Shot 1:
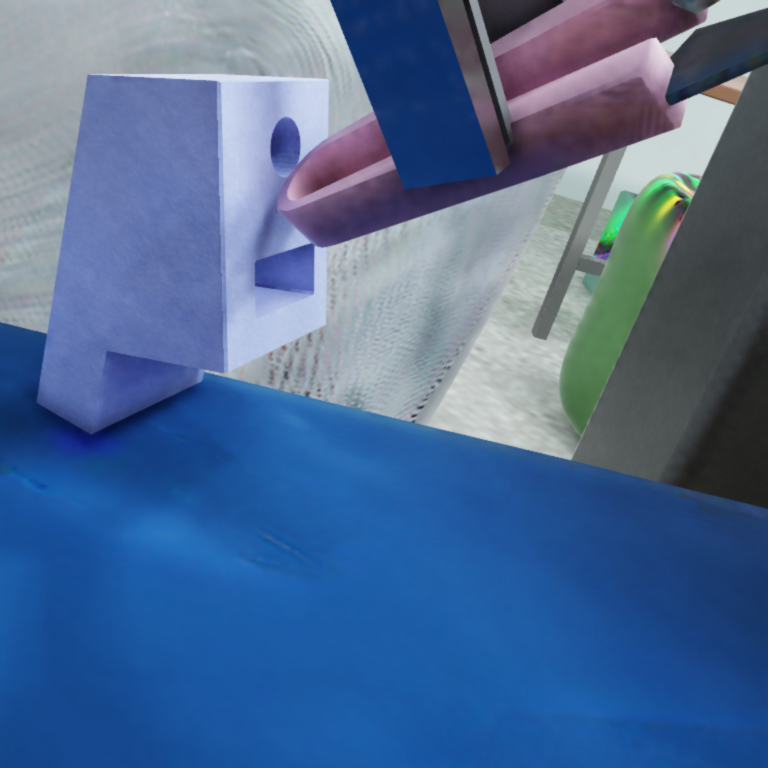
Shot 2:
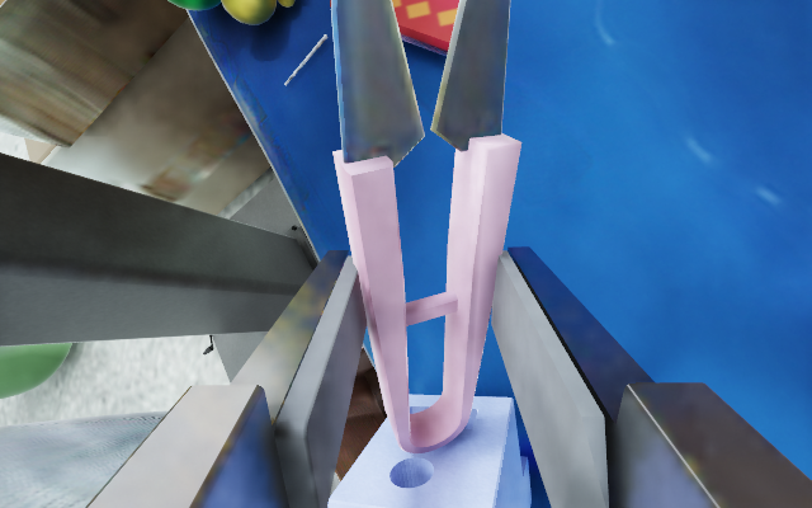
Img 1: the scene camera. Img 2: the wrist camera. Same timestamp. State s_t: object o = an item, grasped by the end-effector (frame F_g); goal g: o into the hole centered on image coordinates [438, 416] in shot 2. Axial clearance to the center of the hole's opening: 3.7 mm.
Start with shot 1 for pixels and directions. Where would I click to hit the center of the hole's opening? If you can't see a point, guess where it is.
(286, 278)
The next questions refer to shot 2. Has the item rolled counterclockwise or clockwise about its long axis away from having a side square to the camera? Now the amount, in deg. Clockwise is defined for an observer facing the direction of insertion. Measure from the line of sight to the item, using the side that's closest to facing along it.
Counterclockwise, 23°
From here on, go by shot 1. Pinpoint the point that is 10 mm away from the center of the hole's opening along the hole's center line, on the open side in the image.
(332, 285)
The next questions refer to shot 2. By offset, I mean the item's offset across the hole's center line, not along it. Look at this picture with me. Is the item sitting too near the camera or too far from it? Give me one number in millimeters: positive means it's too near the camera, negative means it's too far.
+14.2 mm
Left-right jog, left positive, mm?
-3.8 mm
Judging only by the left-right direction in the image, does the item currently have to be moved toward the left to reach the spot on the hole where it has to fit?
No
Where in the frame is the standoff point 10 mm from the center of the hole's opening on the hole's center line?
(433, 385)
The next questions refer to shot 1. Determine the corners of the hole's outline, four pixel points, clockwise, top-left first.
(254, 261), (314, 241), (314, 294), (255, 319)
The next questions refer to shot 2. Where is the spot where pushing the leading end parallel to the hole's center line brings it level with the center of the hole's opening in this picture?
(429, 447)
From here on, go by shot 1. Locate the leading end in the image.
(299, 205)
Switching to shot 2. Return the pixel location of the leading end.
(427, 433)
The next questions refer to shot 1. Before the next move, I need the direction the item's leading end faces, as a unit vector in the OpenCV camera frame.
[-0.70, 0.16, 0.70]
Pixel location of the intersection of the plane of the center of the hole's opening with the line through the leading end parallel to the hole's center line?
(281, 203)
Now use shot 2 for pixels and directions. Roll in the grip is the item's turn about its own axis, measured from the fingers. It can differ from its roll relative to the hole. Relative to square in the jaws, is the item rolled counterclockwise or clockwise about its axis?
Counterclockwise
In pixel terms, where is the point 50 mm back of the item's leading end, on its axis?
(427, 284)
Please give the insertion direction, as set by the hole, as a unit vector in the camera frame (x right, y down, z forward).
[0.15, 0.98, 0.10]
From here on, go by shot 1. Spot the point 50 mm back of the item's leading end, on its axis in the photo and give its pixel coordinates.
(515, 105)
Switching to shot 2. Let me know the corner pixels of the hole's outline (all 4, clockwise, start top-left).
(410, 406), (478, 409), (471, 429), (398, 424)
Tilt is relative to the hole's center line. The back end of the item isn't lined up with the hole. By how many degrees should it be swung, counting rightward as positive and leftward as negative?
-5°
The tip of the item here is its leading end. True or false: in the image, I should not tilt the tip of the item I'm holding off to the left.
True
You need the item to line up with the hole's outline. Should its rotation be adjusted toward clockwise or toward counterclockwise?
It should be adjusted toward clockwise.
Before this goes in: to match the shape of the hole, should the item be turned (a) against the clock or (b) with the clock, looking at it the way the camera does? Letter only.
b
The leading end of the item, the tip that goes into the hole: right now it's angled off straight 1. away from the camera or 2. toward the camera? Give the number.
1
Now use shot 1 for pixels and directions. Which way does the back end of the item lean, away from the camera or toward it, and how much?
Toward the camera, 21 degrees.
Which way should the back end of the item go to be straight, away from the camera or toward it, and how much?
Away from the camera, 21 degrees.
